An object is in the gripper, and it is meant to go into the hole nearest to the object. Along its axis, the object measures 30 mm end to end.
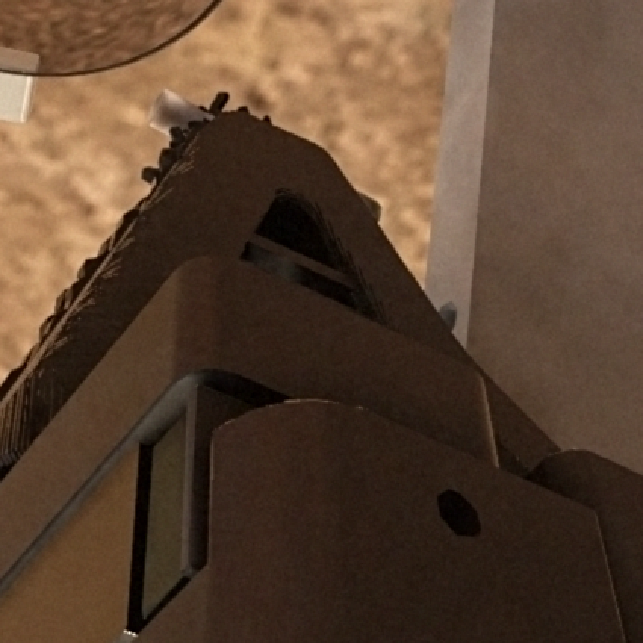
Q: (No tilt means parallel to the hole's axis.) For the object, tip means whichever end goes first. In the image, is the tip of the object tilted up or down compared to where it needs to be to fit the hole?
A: down
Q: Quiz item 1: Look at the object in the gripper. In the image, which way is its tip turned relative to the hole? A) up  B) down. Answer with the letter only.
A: B
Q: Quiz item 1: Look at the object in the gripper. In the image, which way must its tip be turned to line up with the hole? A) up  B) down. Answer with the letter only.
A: A
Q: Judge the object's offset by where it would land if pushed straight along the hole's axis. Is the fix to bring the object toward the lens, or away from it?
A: Away from the lens, 2 mm.
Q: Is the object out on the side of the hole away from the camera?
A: No
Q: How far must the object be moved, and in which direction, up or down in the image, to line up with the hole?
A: 8 mm down
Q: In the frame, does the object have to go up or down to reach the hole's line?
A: It has to go down in the frame.
